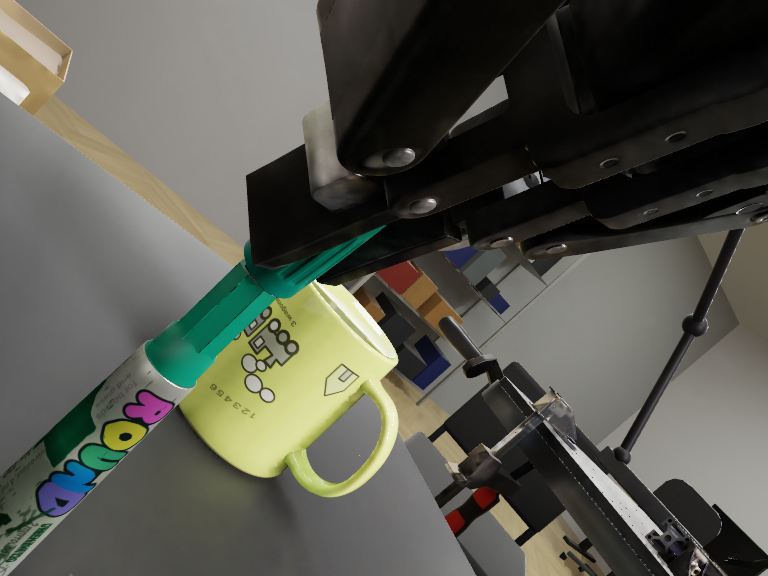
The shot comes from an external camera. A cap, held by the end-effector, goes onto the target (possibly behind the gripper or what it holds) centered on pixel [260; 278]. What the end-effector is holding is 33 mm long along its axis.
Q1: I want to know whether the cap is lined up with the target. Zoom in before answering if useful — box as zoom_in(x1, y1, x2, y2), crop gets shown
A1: zoom_in(220, 230, 320, 330)
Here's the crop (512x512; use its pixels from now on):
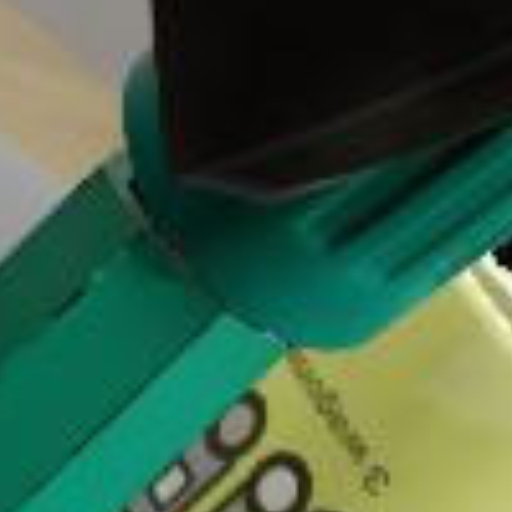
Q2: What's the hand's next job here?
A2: Swing the cap's top 7 degrees toward the top of the picture and 21 degrees away from the viewer, pivoting on its lower end. Then slide it straight on.
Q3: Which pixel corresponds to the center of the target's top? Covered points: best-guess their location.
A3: (204, 247)
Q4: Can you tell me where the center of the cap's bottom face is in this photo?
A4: (262, 193)
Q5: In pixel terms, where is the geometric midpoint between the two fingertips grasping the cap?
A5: (378, 23)
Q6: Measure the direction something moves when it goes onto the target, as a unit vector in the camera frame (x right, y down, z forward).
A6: [-0.73, 0.68, 0.10]
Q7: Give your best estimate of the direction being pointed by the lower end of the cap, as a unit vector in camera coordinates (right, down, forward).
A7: [-0.76, 0.48, 0.43]
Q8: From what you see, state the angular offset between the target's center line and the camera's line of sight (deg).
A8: 76 degrees
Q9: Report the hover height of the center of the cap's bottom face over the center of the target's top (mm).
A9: 4 mm
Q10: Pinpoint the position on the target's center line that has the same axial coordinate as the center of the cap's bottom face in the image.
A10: (260, 194)
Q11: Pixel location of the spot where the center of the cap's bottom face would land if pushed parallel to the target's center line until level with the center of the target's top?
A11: (206, 246)
